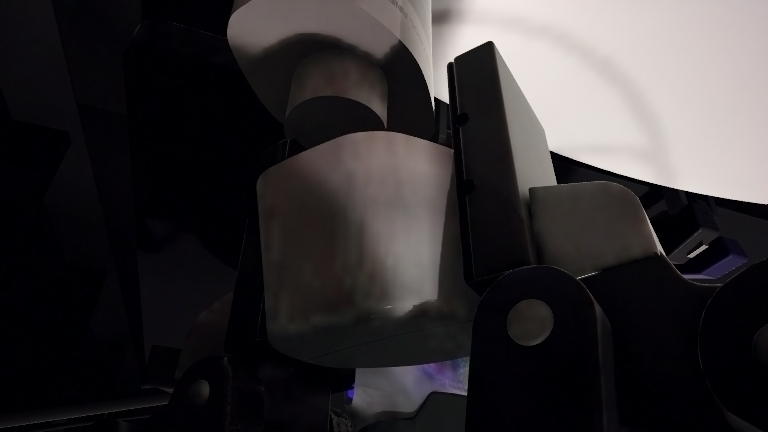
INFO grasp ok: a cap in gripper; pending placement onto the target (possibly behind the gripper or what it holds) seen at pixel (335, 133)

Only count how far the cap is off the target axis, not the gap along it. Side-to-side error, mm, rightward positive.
10 mm

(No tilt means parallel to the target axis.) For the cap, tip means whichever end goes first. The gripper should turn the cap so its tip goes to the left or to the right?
So the tip goes to the right.

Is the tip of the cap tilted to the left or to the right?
The tip is tilted to the left.

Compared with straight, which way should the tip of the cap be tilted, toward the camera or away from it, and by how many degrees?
Away from the camera, 12°

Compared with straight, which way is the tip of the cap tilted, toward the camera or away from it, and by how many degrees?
Toward the camera, 12°

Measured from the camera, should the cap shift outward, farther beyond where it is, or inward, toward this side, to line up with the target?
Outward

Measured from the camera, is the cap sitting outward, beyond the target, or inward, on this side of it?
Inward

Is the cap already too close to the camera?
Yes
